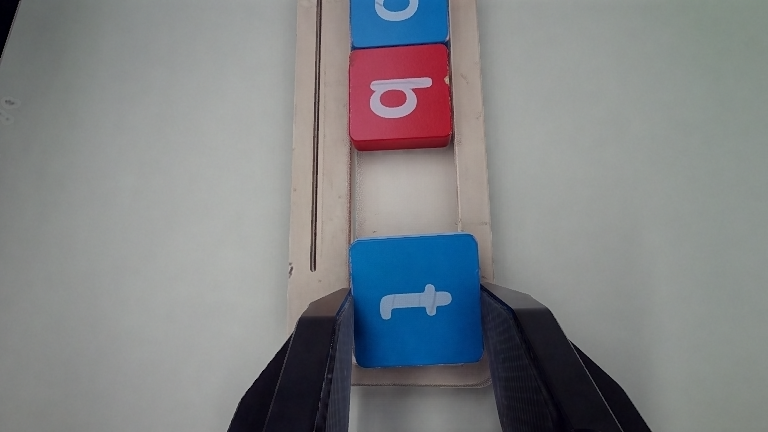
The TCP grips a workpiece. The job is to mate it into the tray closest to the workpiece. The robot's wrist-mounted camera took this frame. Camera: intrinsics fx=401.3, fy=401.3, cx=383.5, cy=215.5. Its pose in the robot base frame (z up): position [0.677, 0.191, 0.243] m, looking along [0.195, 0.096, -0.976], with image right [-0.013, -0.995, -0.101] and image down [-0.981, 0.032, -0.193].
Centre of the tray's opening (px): [404, 246]
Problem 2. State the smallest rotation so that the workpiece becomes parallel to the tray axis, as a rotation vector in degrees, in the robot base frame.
[-4, 12, 0]
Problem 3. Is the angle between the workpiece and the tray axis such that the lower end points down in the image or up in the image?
Up
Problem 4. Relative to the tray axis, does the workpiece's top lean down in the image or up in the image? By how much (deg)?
Down, 12°
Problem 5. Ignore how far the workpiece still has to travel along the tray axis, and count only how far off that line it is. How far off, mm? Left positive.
-3.1 mm
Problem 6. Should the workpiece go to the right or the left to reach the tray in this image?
The left
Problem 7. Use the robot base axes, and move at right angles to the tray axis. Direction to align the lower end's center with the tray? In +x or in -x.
+x
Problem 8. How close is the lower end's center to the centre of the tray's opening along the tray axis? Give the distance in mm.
Hard to tell from nearly end-on: about 3 to 16 mm. A look from the side would settle it.
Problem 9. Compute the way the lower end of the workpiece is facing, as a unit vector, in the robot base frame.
[0.21, 0.06, -0.98]
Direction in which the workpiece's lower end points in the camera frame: [0.03, -0.02, 1.00]
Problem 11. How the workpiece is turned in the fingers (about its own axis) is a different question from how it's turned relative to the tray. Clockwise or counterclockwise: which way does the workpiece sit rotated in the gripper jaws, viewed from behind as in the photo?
Counterclockwise
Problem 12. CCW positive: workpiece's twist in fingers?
+2°
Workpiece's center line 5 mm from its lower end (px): [415, 297]
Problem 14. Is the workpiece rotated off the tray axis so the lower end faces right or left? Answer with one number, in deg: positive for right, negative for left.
-4
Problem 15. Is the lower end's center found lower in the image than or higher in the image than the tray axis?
Lower
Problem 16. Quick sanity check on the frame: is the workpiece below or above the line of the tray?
Below
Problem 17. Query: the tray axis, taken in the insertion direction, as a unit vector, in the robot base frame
[0.00, 0.00, -1.00]
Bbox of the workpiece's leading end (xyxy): [351, 230, 477, 355]
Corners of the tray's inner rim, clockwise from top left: [350, 143], [455, 138], [466, 363], [349, 363]
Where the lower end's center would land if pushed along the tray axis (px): [415, 293]
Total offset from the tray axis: 14.6 mm
